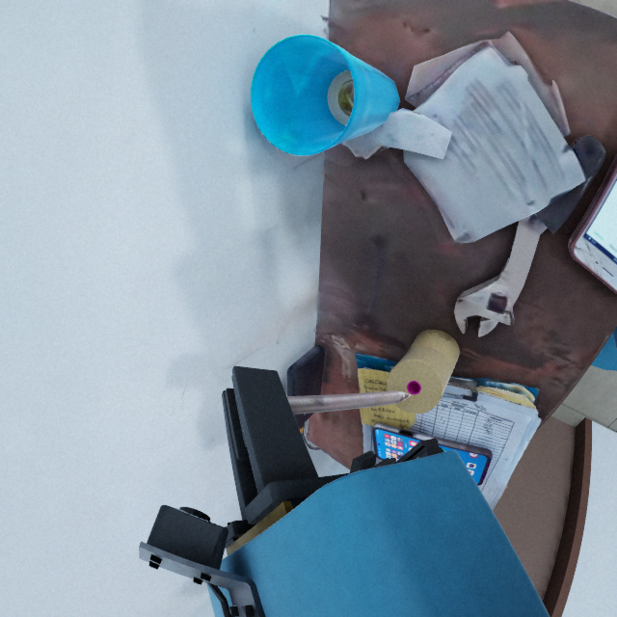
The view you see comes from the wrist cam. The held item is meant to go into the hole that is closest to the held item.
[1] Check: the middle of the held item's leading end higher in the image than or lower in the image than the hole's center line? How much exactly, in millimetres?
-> Higher, 0.7 mm
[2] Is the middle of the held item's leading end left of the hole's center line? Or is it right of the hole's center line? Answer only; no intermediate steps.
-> Right
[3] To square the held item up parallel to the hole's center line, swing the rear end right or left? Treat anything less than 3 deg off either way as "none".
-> Right
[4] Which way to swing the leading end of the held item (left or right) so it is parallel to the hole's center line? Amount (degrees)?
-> Left, 20 deg
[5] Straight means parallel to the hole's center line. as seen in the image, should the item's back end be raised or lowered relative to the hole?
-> it should be lowered.
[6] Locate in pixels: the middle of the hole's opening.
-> (413, 387)
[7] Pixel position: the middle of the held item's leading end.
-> (410, 395)
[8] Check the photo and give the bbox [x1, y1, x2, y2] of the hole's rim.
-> [408, 381, 419, 393]
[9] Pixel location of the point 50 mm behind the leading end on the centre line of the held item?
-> (368, 399)
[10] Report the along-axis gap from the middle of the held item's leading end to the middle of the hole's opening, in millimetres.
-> 16.7 mm
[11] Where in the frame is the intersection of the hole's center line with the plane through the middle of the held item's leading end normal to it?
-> (408, 395)
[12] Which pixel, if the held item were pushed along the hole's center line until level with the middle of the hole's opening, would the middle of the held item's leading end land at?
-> (415, 387)
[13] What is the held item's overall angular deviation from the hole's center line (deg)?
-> 25 deg
